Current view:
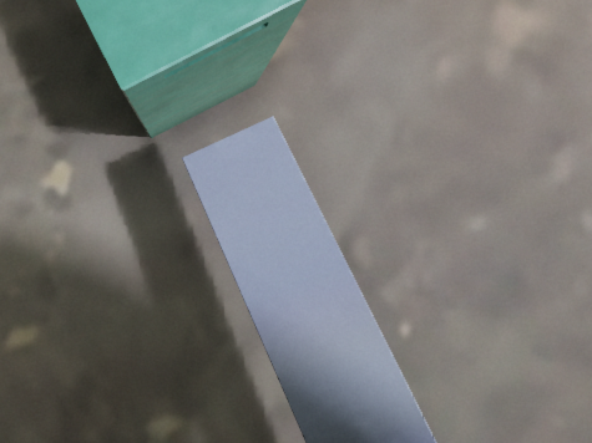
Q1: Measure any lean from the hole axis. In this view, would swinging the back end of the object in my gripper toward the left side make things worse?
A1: Yes
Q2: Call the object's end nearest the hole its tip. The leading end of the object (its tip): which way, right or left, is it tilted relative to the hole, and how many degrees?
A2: Right, 4°
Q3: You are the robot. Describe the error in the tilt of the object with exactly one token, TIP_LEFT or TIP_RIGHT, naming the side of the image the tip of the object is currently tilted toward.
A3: TIP_RIGHT
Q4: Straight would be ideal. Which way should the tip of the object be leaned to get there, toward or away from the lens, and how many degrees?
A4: Toward the lens, 3°
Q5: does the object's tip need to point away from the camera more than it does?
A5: no
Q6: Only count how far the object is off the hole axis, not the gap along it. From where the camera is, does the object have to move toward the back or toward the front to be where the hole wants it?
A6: front
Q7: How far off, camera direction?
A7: 9.1 mm too far from the camera.
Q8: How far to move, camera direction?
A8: 9.1 mm toward the camera.
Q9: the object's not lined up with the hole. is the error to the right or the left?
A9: to the left
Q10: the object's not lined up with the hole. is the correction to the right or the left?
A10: to the right
